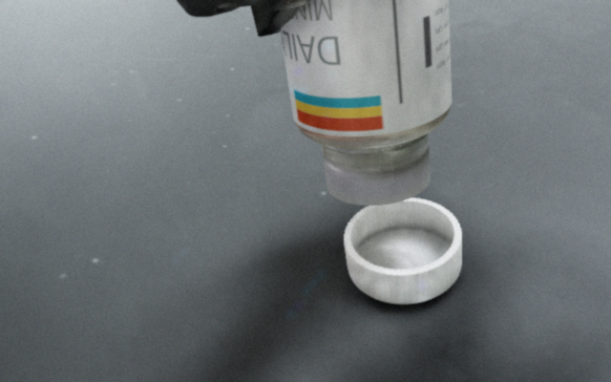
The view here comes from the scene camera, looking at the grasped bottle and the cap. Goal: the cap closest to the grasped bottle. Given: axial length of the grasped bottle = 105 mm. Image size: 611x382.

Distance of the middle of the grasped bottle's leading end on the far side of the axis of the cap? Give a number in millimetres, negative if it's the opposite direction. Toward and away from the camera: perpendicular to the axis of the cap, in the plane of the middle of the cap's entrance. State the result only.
9.7

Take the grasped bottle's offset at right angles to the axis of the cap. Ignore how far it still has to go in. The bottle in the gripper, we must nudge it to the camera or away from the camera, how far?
To the camera, 9.7 mm.

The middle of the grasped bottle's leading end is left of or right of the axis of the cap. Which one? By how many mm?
Left, 6.5 mm

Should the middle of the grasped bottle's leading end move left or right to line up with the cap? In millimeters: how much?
Right, 6.5 mm

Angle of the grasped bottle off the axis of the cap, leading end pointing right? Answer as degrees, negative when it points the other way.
0

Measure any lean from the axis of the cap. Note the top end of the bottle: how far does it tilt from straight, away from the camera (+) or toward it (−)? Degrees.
10°

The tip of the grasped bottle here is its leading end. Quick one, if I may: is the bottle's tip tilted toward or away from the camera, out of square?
Toward
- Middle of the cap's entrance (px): x=401, y=233
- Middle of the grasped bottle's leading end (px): x=378, y=180
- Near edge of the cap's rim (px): x=405, y=269
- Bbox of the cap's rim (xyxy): [350, 201, 453, 269]
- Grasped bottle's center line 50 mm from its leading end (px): x=364, y=33
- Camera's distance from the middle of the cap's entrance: 22.2 cm
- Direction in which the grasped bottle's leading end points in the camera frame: [0.13, 0.88, 0.45]

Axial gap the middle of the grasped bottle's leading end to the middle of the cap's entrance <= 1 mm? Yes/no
No
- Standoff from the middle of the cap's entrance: 15.8 mm
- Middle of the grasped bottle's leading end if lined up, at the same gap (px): x=399, y=196
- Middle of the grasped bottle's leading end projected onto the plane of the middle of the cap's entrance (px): x=381, y=216
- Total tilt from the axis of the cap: 10 degrees
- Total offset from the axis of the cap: 11.6 mm
